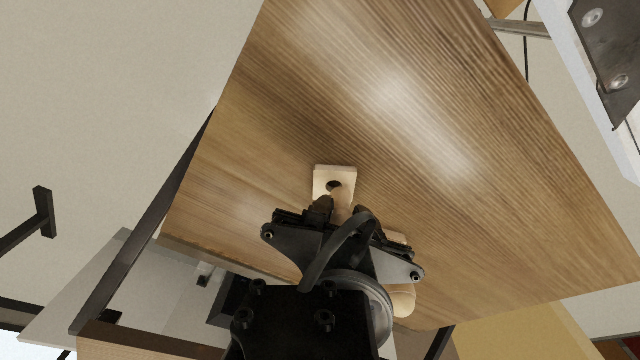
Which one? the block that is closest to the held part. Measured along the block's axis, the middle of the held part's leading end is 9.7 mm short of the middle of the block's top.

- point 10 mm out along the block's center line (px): (333, 193)
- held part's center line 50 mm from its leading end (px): (340, 218)
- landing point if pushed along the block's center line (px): (340, 191)
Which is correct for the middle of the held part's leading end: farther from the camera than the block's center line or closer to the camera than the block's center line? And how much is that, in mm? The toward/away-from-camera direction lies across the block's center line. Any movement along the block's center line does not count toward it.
farther, 6.3 mm
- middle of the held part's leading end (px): (340, 197)
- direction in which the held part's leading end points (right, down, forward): [0.09, -0.27, 0.96]
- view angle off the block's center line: 41°
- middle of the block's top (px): (333, 186)
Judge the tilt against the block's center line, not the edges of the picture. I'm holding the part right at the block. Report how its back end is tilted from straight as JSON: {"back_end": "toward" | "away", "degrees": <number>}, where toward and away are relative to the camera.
{"back_end": "toward", "degrees": 24}
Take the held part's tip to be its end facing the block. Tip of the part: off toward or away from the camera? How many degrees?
Away, 24°
